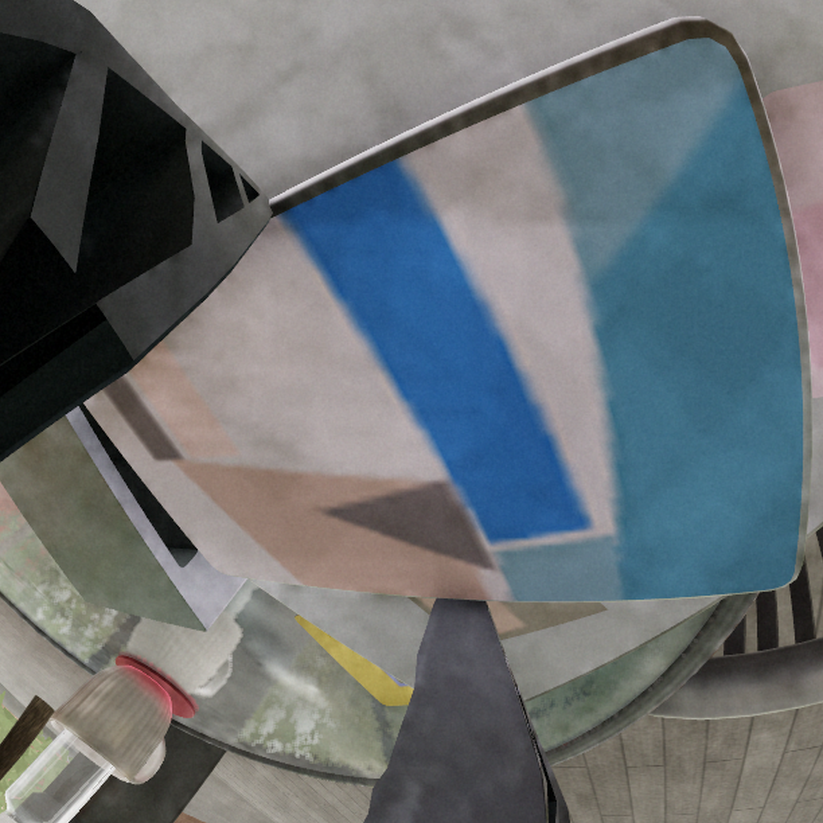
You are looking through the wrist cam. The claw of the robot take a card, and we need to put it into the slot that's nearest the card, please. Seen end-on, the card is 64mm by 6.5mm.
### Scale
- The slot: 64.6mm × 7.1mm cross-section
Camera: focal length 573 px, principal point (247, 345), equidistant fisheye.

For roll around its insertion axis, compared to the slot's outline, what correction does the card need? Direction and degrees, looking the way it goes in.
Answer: Clockwise 6°

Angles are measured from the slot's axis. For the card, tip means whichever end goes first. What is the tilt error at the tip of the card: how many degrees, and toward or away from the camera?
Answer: 6° away from the camera

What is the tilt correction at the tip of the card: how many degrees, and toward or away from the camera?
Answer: 6° toward the camera

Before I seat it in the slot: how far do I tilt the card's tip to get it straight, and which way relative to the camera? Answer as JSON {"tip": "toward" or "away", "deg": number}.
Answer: {"tip": "toward", "deg": 6}

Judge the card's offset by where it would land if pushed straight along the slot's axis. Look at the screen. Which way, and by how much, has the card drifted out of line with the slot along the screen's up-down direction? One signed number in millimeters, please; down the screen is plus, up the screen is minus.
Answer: +3.1 mm

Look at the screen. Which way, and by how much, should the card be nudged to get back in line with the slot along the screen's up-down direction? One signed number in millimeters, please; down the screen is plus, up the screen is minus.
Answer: -3.1 mm
